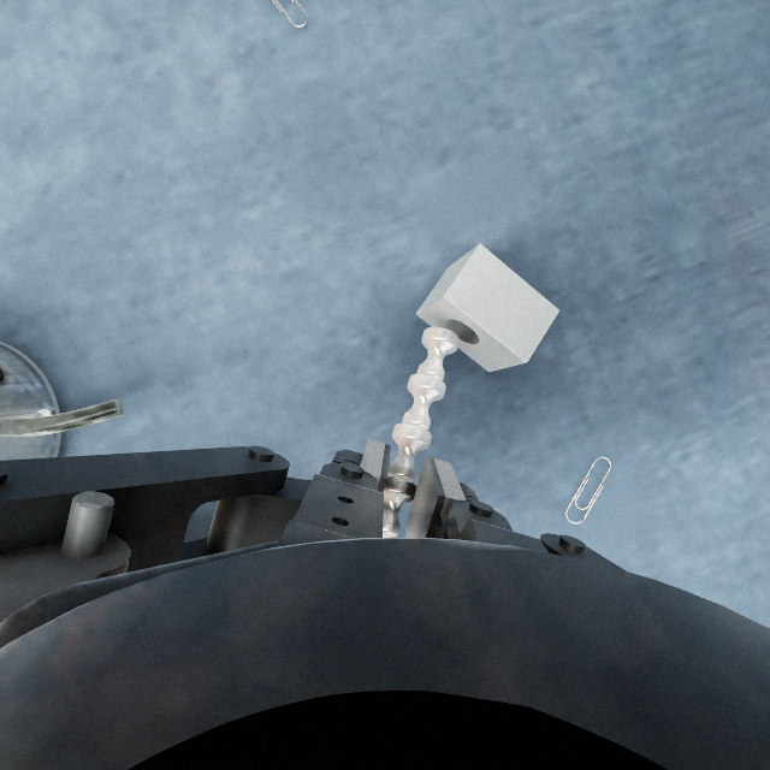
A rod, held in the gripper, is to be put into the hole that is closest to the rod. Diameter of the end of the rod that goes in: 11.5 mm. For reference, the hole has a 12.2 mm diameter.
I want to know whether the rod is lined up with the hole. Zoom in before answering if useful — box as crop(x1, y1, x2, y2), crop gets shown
crop(310, 290, 510, 490)
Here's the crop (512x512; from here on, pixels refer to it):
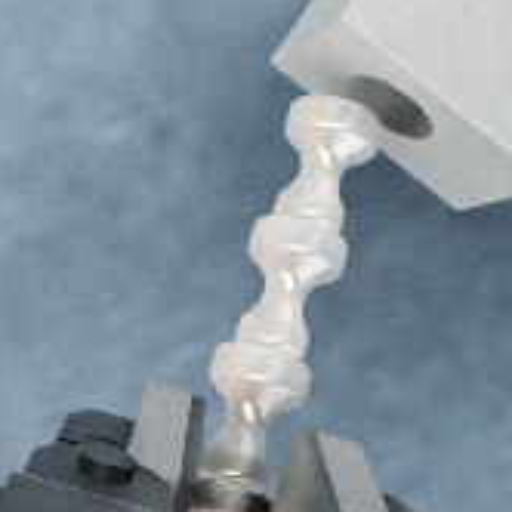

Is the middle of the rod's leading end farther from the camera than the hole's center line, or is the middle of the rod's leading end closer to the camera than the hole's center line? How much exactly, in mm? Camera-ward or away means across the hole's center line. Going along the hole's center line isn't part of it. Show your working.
Leading end at x=337, y=113, hole at x=388, y=107
Gap along the axis ≈ 3.4 mm
Pushed straight in, it lands at x=352, y=91
Its miss has a component of 7.2 px farther from the camera
Scale that way ≈ 3.17 px/mm
Offset = 7.2 / 3.17 = 2.3 mm
So: farther, 2.3 mm

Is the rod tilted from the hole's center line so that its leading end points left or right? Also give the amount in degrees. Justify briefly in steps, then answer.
Leading end at x=337, y=113
50 mm back along its center line: x=223, y=505
If it were straight, that would be at x=108, y=452
The difference has a component of 124.2 px right
At about 8.81 px/mm, that's 124.2 / 8.81 = 14.1 mm
Its tail end leans asin(14.1 / 50) = 16° that way, so its leading end points left
So: left, 16°

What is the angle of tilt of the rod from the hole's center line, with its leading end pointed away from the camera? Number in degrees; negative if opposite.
3
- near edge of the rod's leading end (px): x=347, y=96
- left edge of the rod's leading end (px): x=293, y=98
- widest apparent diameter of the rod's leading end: 94 px
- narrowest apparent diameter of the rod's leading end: 37 px
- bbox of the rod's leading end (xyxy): [292, 90, 383, 135]
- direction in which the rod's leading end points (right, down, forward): [0.29, -0.91, 0.29]
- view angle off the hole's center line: 67°
